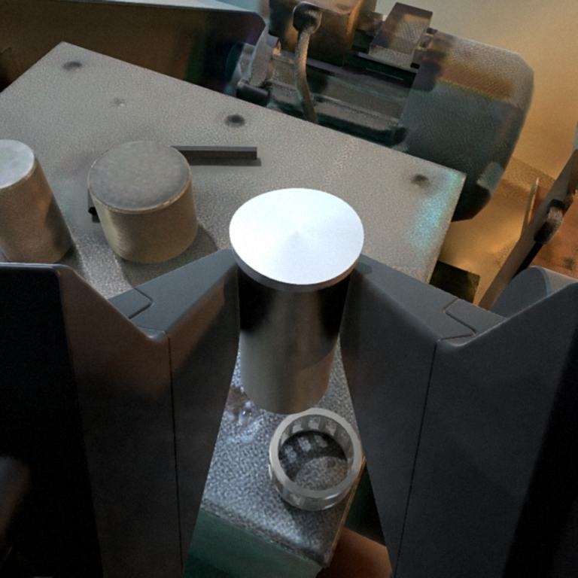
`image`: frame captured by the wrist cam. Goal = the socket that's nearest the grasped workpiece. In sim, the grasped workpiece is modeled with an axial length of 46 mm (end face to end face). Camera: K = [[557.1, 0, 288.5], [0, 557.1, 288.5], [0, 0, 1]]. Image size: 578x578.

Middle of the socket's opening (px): [315, 450]
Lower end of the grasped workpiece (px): [285, 375]
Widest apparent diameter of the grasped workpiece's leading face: 88 px
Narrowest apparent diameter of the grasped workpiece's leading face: 77 px
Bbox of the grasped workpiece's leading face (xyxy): [240, 338, 329, 415]
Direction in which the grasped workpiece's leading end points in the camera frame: [-0.05, 0.63, 0.78]
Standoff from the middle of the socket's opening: 31 mm
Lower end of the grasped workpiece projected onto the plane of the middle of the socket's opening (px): [279, 424]
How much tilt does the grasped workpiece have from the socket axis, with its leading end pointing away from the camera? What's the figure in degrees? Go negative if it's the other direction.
-5.3
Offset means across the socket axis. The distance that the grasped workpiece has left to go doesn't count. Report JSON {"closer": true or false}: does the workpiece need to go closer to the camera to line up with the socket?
{"closer": true}
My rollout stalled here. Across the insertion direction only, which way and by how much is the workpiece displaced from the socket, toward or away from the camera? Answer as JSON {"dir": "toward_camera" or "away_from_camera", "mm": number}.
{"dir": "away_from_camera", "mm": 5}
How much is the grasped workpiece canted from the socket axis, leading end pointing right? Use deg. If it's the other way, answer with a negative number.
1.3
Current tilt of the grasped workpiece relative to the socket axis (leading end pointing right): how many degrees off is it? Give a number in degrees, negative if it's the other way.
1.3
